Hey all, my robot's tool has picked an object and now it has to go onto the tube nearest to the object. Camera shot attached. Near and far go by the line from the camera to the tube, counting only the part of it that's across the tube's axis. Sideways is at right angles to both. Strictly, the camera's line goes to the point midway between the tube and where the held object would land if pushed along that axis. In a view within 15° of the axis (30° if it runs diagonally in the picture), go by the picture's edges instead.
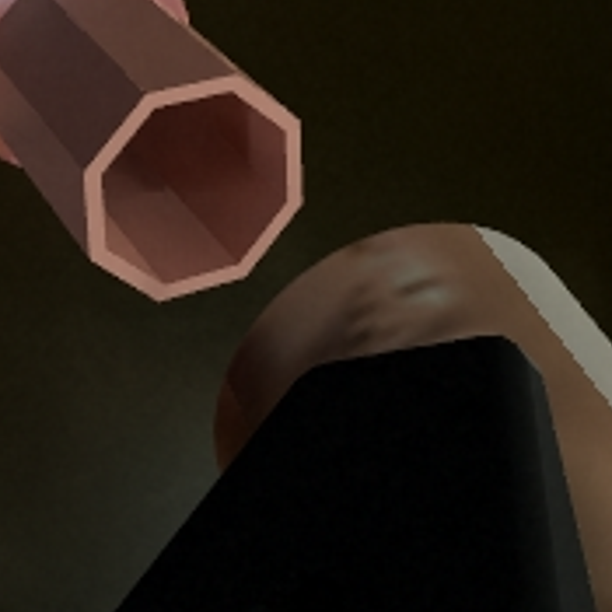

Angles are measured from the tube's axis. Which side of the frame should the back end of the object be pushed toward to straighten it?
Right
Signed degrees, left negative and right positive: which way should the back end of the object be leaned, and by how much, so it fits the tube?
+9°
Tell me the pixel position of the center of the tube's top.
(198, 188)
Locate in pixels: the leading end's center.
(398, 386)
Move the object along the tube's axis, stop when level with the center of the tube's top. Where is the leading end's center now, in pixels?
(204, 183)
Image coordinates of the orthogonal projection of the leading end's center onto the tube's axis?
(390, 393)
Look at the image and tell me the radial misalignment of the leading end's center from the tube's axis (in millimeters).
1
